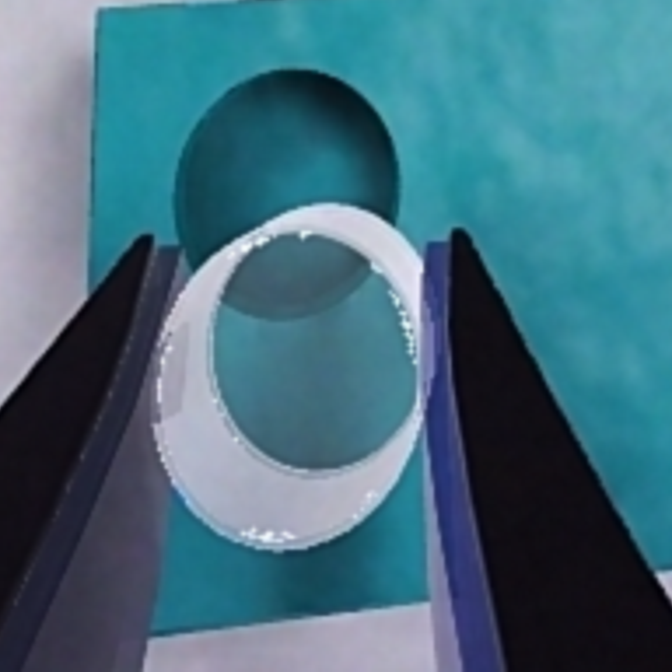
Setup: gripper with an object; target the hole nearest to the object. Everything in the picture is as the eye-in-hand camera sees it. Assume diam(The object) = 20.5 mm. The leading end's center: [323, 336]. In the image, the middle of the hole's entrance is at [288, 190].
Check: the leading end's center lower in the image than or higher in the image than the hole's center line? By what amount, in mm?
10.8 mm lower
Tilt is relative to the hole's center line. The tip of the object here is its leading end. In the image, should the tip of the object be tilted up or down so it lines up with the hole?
up
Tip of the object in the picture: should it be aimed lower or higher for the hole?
higher
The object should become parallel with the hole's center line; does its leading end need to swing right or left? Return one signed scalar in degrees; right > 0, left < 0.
-5
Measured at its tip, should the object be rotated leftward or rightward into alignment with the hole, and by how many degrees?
Leftward, 5°
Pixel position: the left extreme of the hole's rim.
[173, 191]
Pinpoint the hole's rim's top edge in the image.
[293, 68]
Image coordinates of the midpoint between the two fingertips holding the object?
[309, 288]
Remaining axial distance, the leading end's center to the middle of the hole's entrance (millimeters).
Hard to tell when looking along the axis: roughly 0 to 14 mm. A side view would settle it.
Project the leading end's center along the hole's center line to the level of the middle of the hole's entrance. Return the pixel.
[323, 319]
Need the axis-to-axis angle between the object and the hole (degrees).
6
